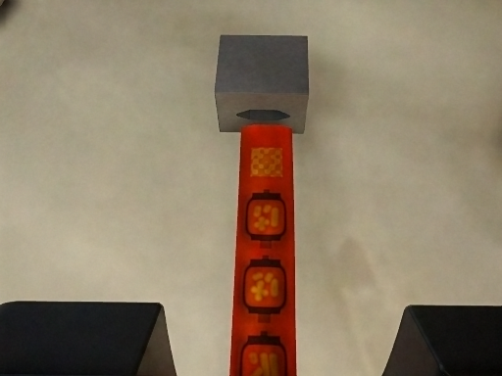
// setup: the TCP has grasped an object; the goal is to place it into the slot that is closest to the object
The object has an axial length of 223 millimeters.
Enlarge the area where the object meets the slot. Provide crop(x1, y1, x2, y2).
crop(130, 100, 370, 340)
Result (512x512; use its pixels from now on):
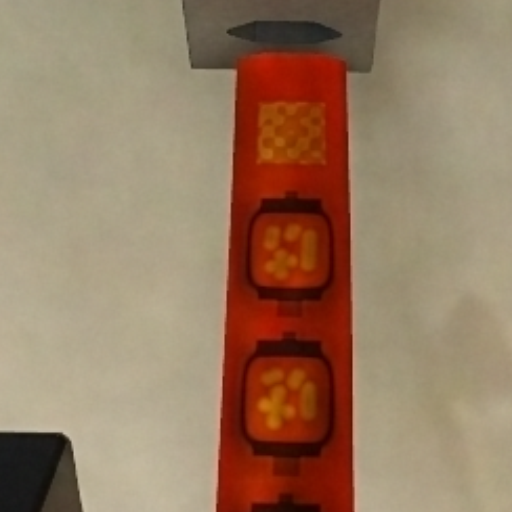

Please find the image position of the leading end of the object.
(291,58)

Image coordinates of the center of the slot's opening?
(284,32)

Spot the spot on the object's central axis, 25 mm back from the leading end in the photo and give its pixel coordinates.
(290,166)

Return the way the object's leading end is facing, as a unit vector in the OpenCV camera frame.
[0.03, -0.89, 0.45]

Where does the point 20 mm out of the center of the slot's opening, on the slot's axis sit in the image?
(281,112)

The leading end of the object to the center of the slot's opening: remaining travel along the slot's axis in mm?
7 mm

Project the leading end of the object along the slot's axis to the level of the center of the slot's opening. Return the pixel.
(292,31)

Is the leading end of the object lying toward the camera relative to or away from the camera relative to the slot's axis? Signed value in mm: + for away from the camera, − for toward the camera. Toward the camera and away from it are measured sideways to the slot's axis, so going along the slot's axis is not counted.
0

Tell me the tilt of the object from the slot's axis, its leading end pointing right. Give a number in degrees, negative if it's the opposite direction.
-1

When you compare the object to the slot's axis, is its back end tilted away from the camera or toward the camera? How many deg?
away, 3 deg

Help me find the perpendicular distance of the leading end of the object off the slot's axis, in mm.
2 mm
